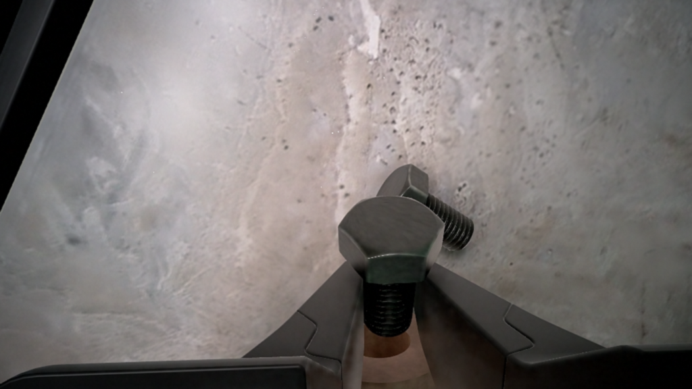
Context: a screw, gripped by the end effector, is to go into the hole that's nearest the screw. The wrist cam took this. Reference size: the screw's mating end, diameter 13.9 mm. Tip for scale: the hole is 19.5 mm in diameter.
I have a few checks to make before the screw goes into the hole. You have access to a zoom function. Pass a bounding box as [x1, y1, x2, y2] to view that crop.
[230, 59, 560, 389]
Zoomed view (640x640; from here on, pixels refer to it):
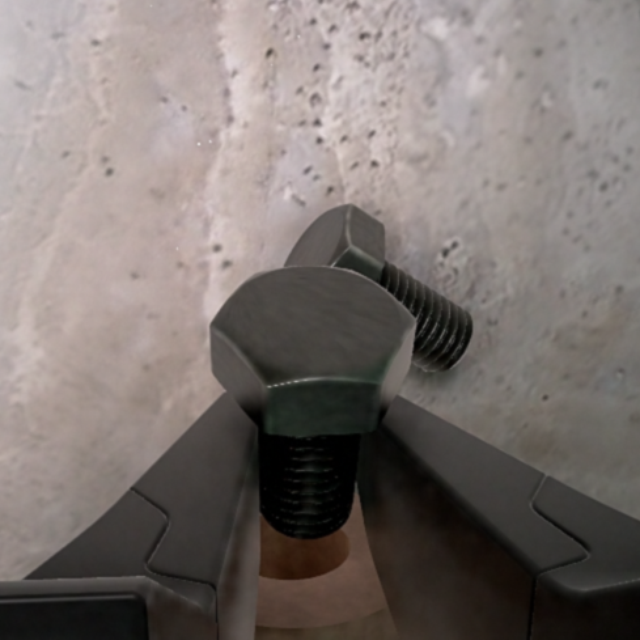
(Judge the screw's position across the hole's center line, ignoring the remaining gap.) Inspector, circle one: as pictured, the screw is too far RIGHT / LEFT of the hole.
Right
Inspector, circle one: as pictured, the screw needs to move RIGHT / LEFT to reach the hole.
Left
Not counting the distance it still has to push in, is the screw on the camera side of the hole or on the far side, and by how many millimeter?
On the camera side, 10.0 mm.
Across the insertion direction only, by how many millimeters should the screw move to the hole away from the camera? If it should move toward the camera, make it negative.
+10.0 mm
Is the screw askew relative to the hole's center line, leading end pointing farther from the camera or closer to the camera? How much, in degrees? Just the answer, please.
23° farther
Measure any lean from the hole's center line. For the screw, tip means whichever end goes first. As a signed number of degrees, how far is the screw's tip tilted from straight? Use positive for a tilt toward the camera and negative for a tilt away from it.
-23°
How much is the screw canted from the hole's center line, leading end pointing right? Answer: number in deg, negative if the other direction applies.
-2
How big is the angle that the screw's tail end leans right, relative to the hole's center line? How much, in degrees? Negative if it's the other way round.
2
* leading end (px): [305, 503]
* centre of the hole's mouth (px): [287, 543]
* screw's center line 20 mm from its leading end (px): [310, 400]
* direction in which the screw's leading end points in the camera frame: [0.02, 0.82, 0.57]
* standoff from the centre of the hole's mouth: 12.2 mm
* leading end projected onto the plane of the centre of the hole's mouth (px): [306, 581]
